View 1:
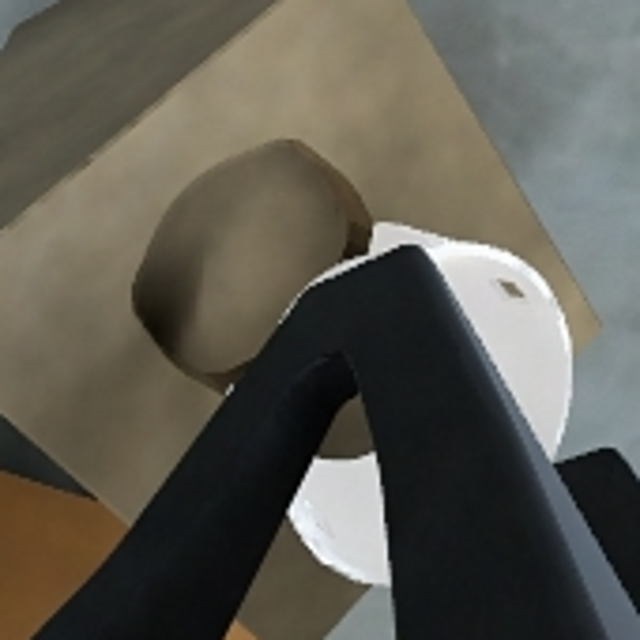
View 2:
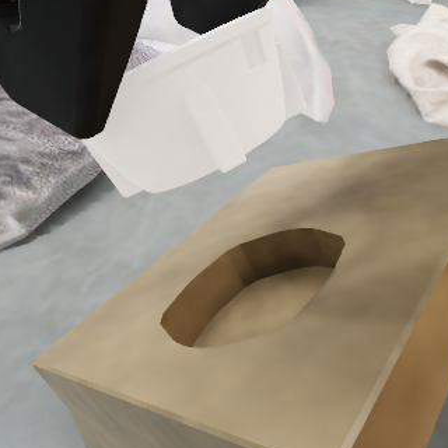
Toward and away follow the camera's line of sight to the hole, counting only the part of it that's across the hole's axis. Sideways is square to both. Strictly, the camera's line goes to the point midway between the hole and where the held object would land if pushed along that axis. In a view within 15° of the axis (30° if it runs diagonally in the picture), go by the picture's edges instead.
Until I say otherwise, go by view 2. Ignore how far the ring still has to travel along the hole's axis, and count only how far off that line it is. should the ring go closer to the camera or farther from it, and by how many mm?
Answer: closer to the camera, 2 mm

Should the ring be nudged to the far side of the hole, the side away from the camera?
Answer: No

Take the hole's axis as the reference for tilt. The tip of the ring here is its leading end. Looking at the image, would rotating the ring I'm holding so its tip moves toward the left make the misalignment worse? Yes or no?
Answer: No

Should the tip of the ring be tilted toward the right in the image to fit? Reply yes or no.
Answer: no

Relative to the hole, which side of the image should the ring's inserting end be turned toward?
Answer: Left

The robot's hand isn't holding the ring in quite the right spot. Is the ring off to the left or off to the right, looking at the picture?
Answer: It's off to the right.
